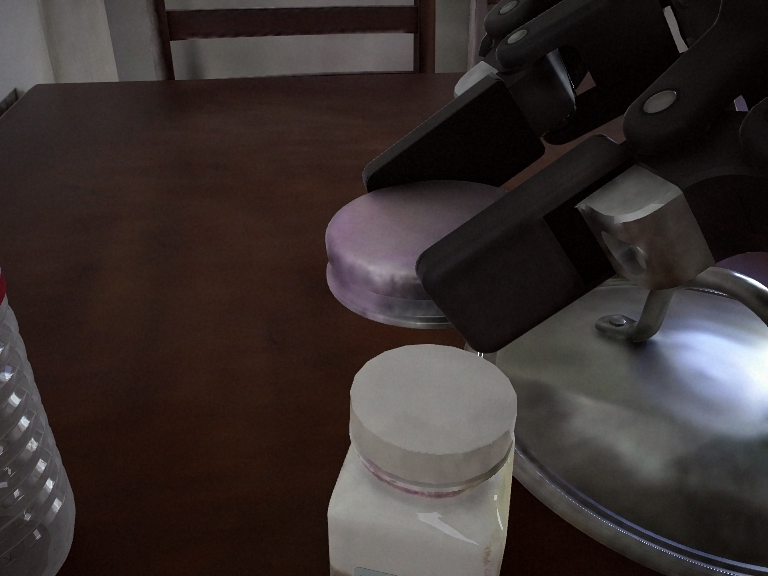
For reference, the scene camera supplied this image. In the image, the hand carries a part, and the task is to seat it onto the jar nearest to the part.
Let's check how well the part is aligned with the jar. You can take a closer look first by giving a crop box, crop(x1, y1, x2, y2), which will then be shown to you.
crop(220, 166, 630, 576)
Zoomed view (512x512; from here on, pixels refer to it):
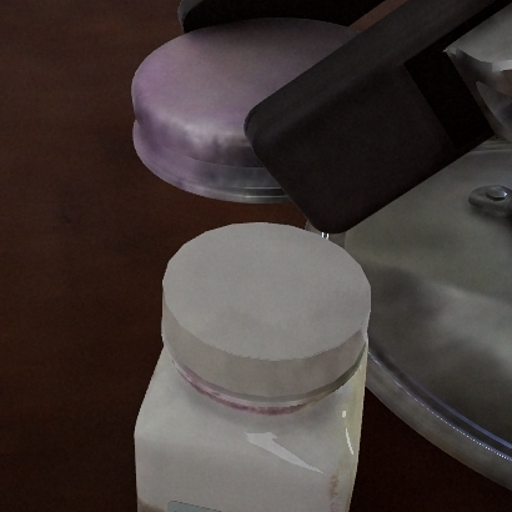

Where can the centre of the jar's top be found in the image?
[266, 283]

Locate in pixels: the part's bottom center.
[268, 127]

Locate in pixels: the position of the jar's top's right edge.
[371, 293]

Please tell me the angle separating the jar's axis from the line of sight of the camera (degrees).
49.8

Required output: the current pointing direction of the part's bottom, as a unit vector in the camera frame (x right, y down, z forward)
[0.07, 0.86, 0.51]

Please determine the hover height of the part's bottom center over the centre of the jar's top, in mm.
33.8

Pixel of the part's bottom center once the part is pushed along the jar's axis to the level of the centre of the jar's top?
[256, 286]

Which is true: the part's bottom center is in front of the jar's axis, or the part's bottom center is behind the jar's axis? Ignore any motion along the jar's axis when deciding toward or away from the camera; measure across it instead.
in front

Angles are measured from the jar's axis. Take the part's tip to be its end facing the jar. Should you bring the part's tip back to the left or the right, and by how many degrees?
The left, 5.5°

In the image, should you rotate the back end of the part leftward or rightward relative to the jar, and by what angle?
Rightward, 5.5°
